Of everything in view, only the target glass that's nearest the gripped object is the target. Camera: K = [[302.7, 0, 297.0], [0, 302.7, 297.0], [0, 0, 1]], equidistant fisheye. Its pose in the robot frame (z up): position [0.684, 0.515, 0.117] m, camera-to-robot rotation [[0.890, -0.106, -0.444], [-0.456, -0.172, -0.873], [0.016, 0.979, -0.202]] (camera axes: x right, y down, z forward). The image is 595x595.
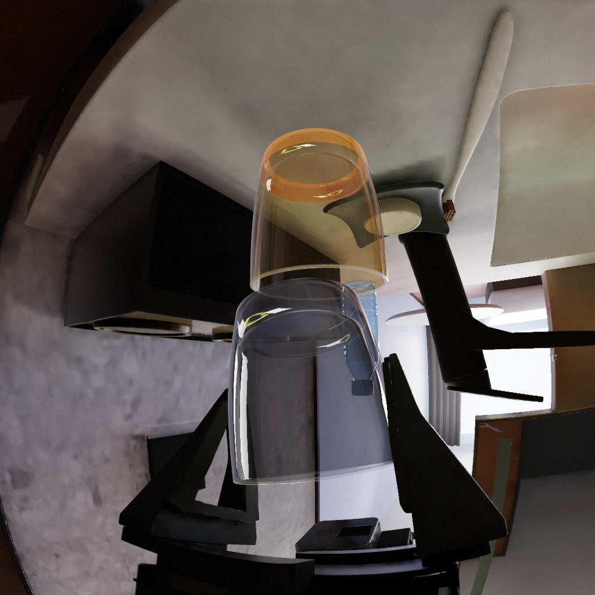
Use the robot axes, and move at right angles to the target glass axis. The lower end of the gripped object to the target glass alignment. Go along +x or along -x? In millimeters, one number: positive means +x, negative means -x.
8.8

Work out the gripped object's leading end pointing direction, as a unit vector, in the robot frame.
[-0.24, -0.26, -0.93]

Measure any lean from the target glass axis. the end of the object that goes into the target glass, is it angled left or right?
left

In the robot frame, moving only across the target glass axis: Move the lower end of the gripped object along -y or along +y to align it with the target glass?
-y

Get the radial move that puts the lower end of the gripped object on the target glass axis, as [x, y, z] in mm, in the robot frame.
[8.8, -7.4, 0.0]

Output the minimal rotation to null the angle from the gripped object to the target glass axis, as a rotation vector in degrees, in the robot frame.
[15, -14, 0]

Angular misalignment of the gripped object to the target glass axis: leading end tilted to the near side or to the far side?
Far side

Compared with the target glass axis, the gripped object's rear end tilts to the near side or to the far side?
Near side

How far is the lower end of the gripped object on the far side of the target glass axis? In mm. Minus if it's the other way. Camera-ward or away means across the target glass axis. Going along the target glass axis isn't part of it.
-3.0
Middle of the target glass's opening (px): (319, 287)
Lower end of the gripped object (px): (298, 312)
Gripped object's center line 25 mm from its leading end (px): (304, 358)
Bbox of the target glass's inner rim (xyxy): [253, 268, 384, 300]
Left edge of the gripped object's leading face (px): (237, 318)
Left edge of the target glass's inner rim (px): (254, 289)
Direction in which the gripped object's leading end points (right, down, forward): [-0.11, -0.84, 0.52]
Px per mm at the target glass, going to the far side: 0.5
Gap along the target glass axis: 13.1 mm
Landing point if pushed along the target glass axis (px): (297, 286)
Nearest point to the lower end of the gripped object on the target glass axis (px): (320, 312)
